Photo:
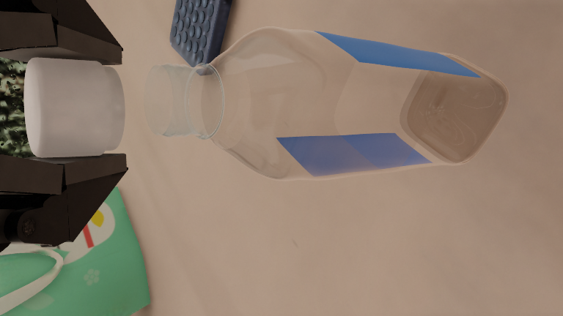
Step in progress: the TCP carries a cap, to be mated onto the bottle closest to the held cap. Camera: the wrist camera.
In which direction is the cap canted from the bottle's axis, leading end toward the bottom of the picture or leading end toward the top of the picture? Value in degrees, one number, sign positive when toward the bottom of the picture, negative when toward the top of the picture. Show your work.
Leading end at [111, 108]
20 mm back along its center line: [47, 108]
If it were straight, that would be at [47, 108]
The difference has a component of 0.2 px toward the top of the picture
At about 3.13 px/mm, that's 0.2 / 3.13 = 0.1 mm
Its rear end leans asin(0.1 / 20) = 0° that way
Final answer: 0
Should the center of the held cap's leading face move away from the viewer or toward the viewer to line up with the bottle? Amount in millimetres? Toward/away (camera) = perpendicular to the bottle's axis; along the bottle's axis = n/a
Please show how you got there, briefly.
Leading end at [111, 108], bottle at [163, 100]
Gap along the axis ≈ 16.2 mm
Pushed straight on, it lands at [155, 109]
Its miss has a component of 7.6 px away from the viewer
Scale that way ≈ 1.13 px/mm
Offset = 7.6 / 1.13 = 6.7 mm
Final answer: 6.7 mm toward
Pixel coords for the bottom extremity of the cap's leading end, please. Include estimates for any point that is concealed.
[112, 150]
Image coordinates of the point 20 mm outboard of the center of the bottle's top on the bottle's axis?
[105, 99]
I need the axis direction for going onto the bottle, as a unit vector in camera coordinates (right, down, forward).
[0.78, -0.06, 0.63]
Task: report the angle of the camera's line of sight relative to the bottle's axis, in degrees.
66
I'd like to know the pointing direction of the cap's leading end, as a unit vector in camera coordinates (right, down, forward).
[0.78, -0.06, 0.62]
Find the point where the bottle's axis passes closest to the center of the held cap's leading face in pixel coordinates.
[117, 99]
